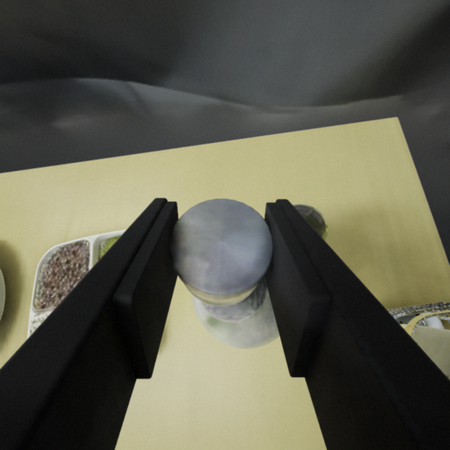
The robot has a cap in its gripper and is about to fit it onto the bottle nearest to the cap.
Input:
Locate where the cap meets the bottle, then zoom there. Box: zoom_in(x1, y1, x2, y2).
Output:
zoom_in(150, 160, 310, 320)
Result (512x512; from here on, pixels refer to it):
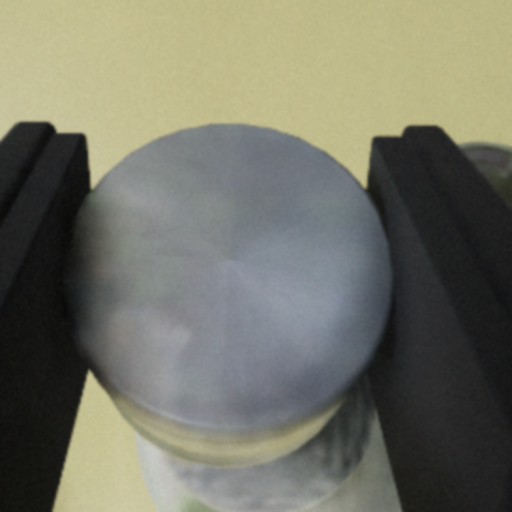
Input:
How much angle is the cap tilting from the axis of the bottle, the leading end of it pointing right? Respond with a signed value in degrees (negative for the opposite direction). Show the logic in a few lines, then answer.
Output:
Leading end at (227, 333)
20 mm back along its center line: (230, 270)
If it were straight, that would be at (187, 298)
The difference has a component of 40.9 px right
At about 11.29 px/mm, that's 40.9 / 11.29 = 3.6 mm
Its back end leans asin(3.6 / 20) = 10° that way, so its leading end points left
Final answer: -10
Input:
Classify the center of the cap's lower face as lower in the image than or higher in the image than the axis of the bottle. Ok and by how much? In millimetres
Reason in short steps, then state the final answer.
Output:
Leading end at (227, 333), bottle at (258, 393)
Gap along the axis ≈ 5.9 mm
Pushed straight on, it lands at (236, 340)
Its miss has a component of 53.3 px toward the top of the picture
Scale that way ≈ 8.6 px/mm
Offset = 53.3 / 8.6 = 6.2 mm
Final answer: Higher, 6.2 mm
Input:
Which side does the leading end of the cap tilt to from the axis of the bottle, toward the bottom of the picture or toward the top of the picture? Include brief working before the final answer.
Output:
Leading end at (227, 333)
20 mm back along its center line: (230, 270)
If it were straight, that would be at (187, 298)
The difference has a component of 28.1 px toward the top of the picture
At about 11.29 px/mm, that's 28.1 / 11.29 = 2.5 mm
Its back end leans asin(2.5 / 20) = 7° that way, so its leading end points toward the bottom of the picture
Final answer: Down
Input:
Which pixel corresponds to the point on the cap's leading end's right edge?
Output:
(356, 336)
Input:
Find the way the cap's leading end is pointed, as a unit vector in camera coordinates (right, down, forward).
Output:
[-0.02, 0.43, 0.90]
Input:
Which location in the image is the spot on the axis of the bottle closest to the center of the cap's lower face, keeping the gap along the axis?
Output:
(251, 389)
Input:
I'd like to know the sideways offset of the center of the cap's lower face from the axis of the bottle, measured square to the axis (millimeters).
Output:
6.7 mm
